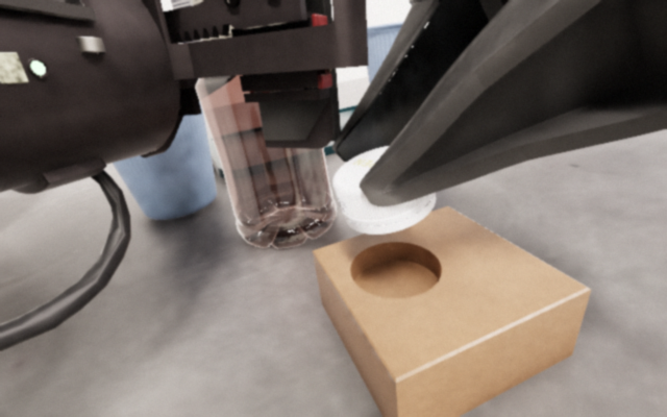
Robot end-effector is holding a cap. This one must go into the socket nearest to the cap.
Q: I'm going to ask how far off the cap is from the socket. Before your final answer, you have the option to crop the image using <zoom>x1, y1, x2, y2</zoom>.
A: <zoom>270, 150, 480, 360</zoom>
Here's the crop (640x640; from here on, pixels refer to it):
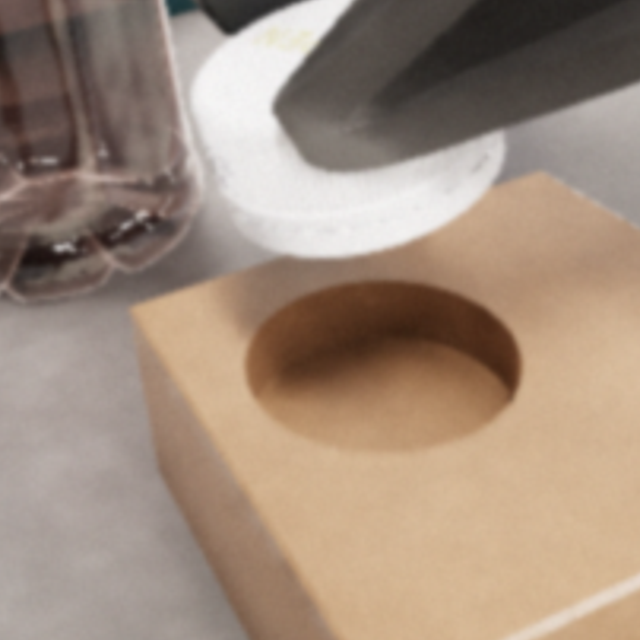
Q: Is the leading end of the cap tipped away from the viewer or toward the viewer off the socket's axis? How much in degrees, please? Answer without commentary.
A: 4° away
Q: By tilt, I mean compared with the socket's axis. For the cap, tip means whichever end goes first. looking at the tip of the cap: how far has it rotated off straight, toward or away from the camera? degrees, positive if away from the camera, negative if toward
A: +4°
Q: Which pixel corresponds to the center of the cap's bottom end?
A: (362, 171)
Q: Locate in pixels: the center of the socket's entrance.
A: (379, 356)
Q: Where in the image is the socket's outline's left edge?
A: (244, 360)
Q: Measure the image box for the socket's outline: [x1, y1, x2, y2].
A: [245, 280, 521, 452]
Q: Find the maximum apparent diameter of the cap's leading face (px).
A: 283
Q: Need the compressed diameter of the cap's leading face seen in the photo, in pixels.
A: 147
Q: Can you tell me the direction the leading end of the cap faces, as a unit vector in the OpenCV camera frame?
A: [0.32, 0.82, 0.48]
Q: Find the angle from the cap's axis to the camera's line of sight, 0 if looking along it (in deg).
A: 58
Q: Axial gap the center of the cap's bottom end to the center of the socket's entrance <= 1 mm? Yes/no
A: No
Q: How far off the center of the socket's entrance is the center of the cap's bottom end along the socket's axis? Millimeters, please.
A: 25.6 mm
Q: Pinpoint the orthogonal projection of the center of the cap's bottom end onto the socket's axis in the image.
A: (369, 167)
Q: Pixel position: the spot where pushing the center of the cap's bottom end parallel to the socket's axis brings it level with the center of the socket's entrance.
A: (373, 361)
